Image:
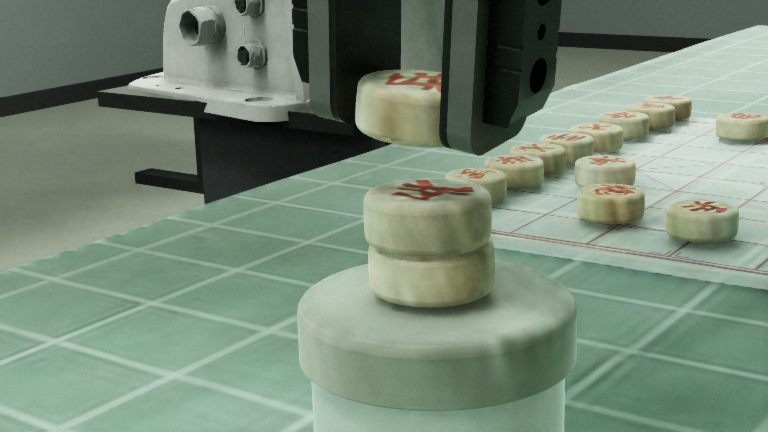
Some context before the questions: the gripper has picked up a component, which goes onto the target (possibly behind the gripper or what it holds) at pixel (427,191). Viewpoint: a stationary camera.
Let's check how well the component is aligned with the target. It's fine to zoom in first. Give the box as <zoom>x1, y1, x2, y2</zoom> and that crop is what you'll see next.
<zoom>270, 60, 540, 330</zoom>
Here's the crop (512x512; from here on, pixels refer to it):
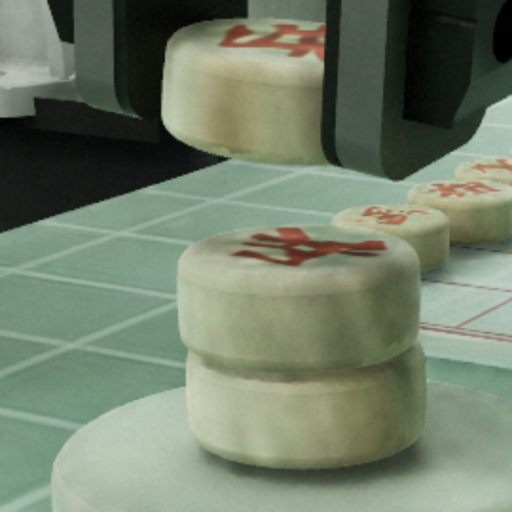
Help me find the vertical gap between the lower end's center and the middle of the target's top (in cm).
1.13
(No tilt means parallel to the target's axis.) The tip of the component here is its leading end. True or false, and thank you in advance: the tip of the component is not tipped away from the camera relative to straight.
False
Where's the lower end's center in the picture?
(281, 136)
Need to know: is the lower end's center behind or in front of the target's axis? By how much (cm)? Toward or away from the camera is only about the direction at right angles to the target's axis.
0.27 cm behind
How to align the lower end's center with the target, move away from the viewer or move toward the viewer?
Toward
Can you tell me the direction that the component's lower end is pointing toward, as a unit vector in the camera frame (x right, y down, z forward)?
[-0.07, 0.94, 0.32]
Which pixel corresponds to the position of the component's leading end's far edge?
(282, 107)
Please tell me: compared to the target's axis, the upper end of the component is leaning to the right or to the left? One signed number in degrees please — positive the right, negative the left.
6
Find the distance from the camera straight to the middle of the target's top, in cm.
23.3 cm
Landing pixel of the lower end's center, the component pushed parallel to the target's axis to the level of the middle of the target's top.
(283, 242)
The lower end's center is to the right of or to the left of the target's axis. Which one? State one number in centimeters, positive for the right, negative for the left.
-0.14
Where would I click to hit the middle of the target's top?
(297, 249)
